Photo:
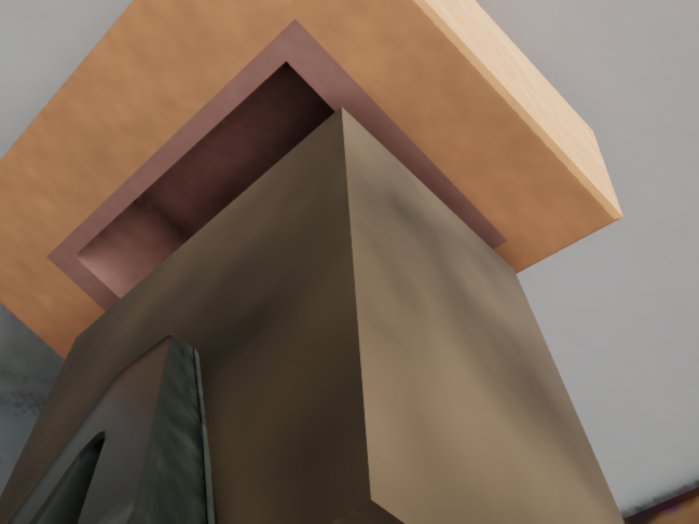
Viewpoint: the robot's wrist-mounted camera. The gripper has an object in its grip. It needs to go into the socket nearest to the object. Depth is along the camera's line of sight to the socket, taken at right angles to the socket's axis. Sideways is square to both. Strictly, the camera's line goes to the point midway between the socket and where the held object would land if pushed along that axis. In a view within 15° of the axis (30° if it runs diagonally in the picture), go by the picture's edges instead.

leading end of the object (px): (284, 305)
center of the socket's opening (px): (245, 250)
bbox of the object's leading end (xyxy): [76, 106, 514, 452]
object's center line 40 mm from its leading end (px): (270, 491)
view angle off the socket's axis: 42°
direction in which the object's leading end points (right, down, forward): [0.04, -0.42, 0.91]
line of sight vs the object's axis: 42°
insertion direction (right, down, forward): [0.27, -0.41, 0.87]
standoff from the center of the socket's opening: 11 mm
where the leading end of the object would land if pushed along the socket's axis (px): (297, 273)
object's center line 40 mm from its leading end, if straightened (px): (212, 484)
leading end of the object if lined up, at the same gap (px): (229, 280)

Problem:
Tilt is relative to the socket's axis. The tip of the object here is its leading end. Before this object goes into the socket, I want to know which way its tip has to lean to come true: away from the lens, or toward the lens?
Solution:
Toward the lens

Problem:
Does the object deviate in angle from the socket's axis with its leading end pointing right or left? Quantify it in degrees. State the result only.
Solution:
left, 12°
